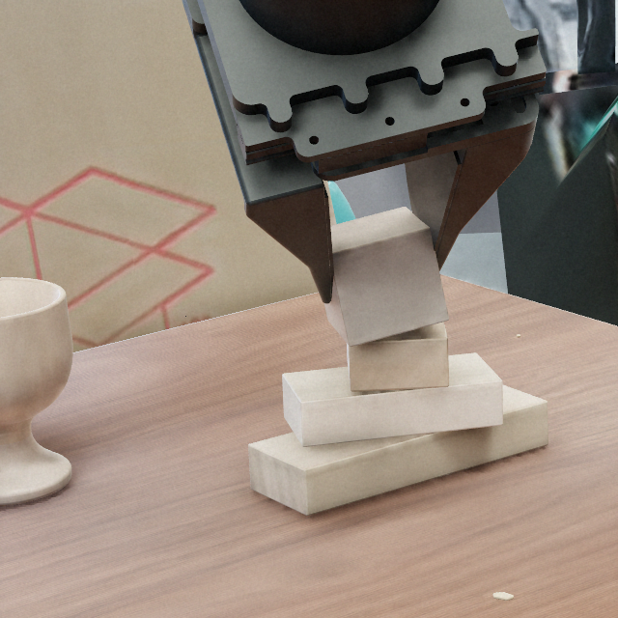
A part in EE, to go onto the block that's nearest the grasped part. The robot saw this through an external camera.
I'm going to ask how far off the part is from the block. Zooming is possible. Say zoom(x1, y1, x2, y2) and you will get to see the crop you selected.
zoom(290, 160, 480, 350)
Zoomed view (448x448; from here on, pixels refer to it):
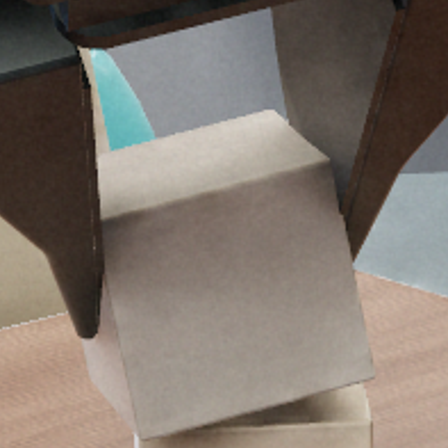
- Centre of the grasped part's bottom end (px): (231, 381)
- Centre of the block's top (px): (249, 391)
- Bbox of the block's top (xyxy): [129, 352, 374, 431]
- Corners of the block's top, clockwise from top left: (129, 363), (357, 352), (374, 420), (137, 431)
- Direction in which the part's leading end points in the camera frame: [0.20, 0.93, 0.30]
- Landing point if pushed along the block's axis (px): (232, 402)
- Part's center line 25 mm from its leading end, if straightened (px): (224, 183)
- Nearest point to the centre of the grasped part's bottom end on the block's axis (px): (248, 370)
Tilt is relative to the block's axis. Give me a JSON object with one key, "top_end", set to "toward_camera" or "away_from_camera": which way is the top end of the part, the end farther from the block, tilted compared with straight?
{"top_end": "toward_camera"}
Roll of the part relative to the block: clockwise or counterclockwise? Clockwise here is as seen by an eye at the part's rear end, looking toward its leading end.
Counterclockwise
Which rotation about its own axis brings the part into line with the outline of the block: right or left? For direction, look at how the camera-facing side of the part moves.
Left
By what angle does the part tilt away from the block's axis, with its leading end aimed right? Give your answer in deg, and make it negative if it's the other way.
9.2
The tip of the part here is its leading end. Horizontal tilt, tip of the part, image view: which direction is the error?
Right
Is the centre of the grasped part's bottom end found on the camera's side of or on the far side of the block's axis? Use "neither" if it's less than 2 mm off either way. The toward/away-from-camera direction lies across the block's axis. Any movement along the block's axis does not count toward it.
Camera's side
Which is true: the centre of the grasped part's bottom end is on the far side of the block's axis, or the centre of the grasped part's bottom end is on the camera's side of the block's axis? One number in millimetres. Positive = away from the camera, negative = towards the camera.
-4.4
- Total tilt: 9.3 deg
